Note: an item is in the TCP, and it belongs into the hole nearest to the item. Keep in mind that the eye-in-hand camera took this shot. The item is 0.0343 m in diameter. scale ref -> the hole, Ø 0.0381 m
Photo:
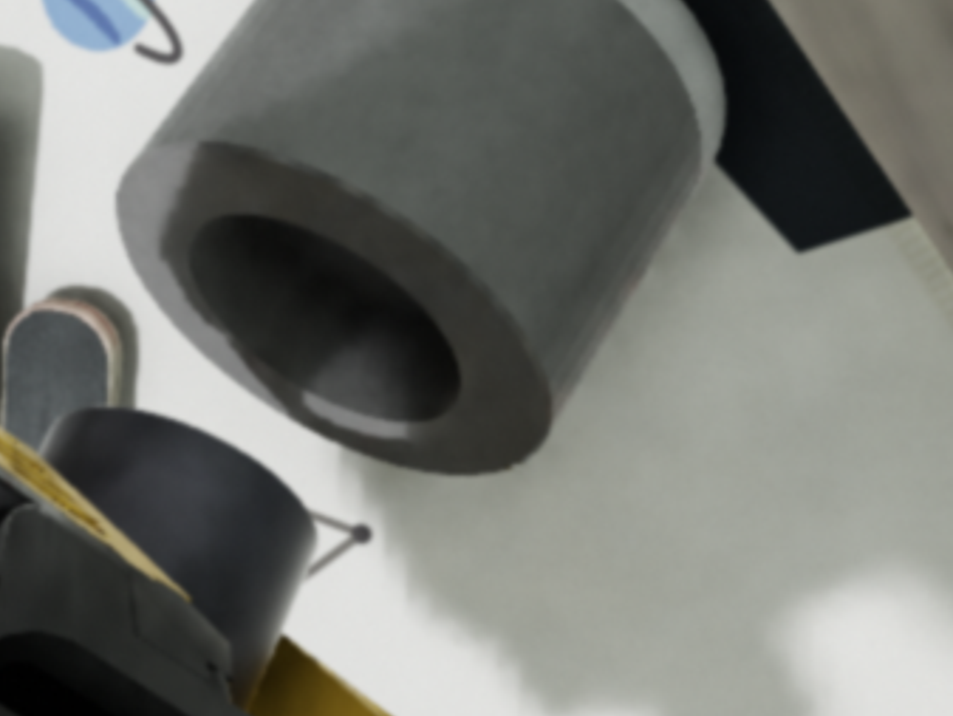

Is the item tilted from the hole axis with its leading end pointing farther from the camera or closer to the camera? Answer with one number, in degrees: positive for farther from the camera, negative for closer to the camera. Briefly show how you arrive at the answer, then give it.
Leading end at (182, 490)
10 mm back along its center line: (148, 561)
If it were straight, that would be at (136, 557)
The difference has a component of 2.1 px closer to the camera
At about 2.58 px/mm, that's 2.1 / 2.58 = 0.8 mm
Its back end leans asin(0.8 / 10) = 5° that way, so its leading end points farther from the camera
=> 5
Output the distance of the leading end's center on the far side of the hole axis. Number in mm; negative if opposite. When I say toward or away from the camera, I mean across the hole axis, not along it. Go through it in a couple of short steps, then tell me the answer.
Leading end at (182, 490), hole at (320, 322)
Gap along the axis ≈ 28.4 mm
Pushed straight in, it lands at (304, 311)
Its miss has a component of 0.5 px closer to the camera
Scale that way ≈ 3.72 px/mm
Offset = 0.5 / 3.72 = 0.1 mm
=> -0.1
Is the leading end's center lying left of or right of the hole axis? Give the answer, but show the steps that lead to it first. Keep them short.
Leading end at (182, 490), hole at (320, 322)
Gap along the axis ≈ 28.4 mm
Pushed straight in, it lands at (304, 311)
Its miss has a component of 19.3 px left
Scale that way ≈ 8.15 px/mm
Offset = 19.3 / 8.15 = 2.4 mm
=> left
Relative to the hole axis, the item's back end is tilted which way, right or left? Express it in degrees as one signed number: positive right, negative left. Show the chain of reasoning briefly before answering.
Leading end at (182, 490)
10 mm back along its center line: (148, 561)
If it were straight, that would be at (136, 557)
The difference has a component of 12.3 px right
At about 8.65 px/mm, that's 12.3 / 8.65 = 1.4 mm
Its back end leans asin(1.4 / 10) = 8° that way, so its leading end points left
=> 8
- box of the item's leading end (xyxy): [51, 403, 319, 569]
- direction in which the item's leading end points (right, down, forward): [0.42, -0.81, 0.40]
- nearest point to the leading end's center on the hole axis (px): (198, 502)
